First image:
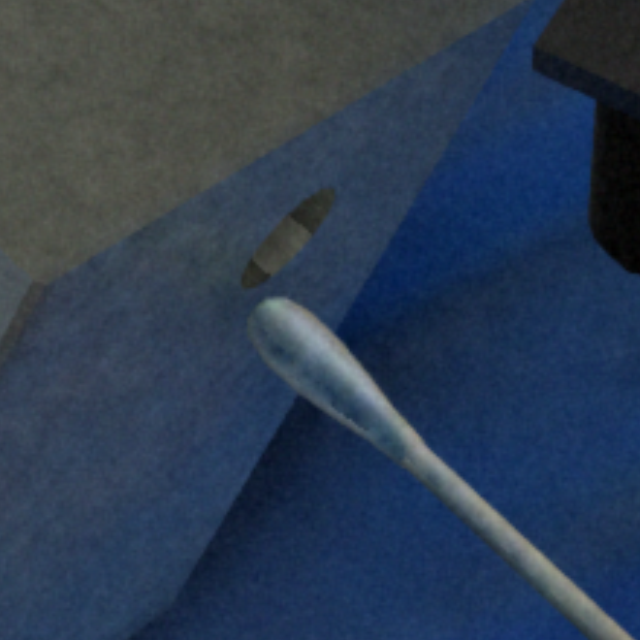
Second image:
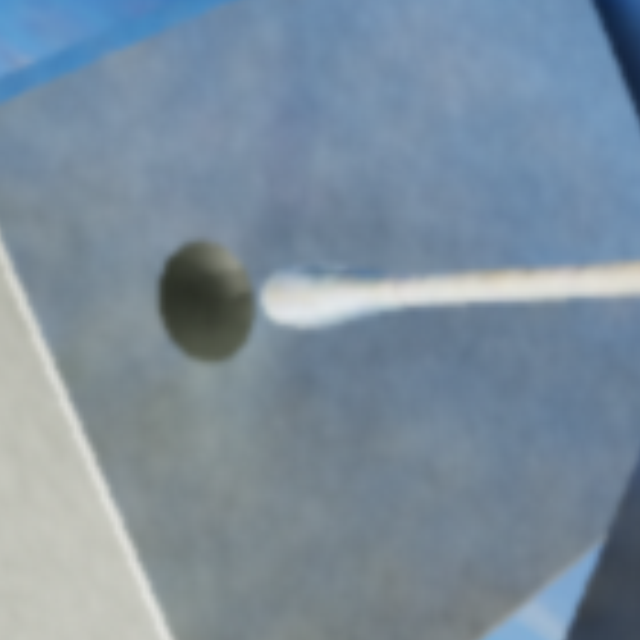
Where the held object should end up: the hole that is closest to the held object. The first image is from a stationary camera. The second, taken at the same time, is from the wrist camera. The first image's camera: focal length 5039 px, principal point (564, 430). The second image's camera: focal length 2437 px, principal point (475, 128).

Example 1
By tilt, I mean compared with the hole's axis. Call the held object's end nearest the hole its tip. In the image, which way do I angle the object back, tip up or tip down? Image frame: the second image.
Tip down

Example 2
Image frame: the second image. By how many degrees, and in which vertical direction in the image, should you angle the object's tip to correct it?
6° down

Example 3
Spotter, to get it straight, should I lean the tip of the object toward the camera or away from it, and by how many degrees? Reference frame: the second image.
Toward the camera, 4°

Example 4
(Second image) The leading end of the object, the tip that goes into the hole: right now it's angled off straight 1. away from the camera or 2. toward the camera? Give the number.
1

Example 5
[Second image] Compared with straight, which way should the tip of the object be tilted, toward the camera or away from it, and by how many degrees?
Toward the camera, 4°

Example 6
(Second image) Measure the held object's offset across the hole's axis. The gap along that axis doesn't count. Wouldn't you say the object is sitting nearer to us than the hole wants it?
No

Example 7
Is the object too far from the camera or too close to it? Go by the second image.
Too far from the camera, by 5.1 mm.

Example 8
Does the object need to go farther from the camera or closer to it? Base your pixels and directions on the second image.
Closer to the camera, by 5.1 mm.
